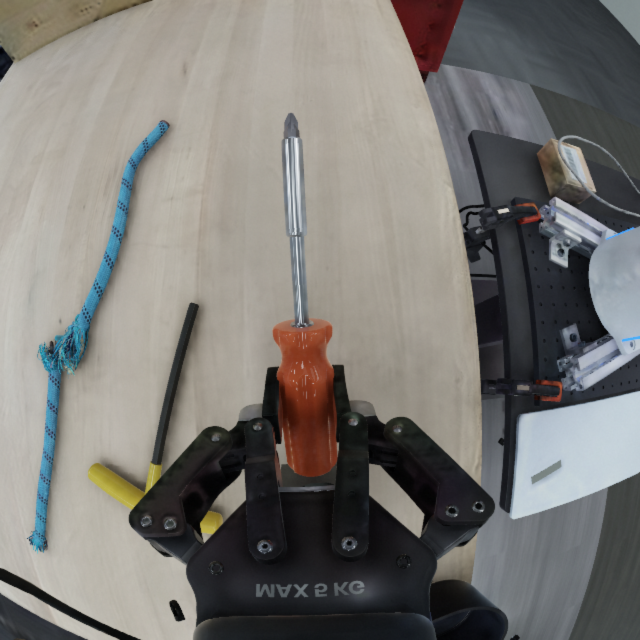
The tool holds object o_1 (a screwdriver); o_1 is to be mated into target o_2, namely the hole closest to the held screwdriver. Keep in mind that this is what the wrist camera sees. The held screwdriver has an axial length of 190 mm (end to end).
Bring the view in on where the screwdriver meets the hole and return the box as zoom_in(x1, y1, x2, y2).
zoom_in(140, 270, 480, 610)
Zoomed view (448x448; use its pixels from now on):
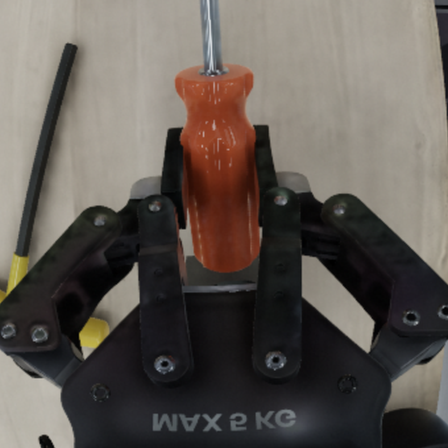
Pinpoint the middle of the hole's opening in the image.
(235, 302)
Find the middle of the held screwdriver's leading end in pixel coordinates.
(227, 256)
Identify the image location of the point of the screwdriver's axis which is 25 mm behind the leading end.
(223, 210)
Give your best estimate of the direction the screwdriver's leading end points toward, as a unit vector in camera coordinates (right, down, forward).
[0.05, 0.97, 0.24]
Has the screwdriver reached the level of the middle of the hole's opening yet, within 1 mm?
No
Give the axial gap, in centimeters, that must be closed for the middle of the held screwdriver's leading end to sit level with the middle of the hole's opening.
1.08 cm
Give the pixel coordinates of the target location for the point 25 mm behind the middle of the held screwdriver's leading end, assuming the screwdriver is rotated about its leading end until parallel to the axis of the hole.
(222, 210)
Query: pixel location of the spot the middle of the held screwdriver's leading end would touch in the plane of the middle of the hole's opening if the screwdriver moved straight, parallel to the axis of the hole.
(229, 273)
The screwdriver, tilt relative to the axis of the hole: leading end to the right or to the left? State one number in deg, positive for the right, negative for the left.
-1
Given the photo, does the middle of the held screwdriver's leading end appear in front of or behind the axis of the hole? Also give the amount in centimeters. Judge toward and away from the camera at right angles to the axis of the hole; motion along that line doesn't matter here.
2.01 cm behind
